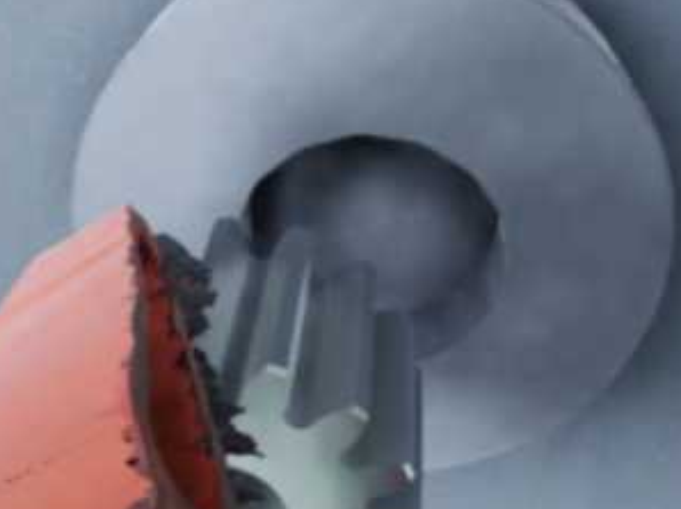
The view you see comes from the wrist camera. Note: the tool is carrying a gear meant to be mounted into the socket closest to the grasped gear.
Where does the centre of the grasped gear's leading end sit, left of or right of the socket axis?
left
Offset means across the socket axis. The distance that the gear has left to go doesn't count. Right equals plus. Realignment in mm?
14.2 mm
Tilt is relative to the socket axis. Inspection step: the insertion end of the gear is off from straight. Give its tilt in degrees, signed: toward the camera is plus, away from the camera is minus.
-1.5°
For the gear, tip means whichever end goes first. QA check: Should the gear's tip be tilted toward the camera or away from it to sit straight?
The tip should be tilted 1.5° toward the camera.
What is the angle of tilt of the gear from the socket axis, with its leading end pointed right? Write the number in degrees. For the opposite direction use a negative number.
-0.8
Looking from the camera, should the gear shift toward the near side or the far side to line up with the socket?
Far side
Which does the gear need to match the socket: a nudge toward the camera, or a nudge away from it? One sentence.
It needs a nudge away from the camera.
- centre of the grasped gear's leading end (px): x=251, y=364
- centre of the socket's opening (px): x=370, y=260
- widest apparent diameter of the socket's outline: 274 px
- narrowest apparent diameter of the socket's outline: 229 px
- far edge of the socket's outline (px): x=349, y=365
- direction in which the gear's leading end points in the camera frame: [0.23, -0.58, 0.78]
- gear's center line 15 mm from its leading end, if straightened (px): x=229, y=449
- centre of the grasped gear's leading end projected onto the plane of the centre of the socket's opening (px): x=284, y=224
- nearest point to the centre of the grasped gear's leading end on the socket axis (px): x=357, y=406
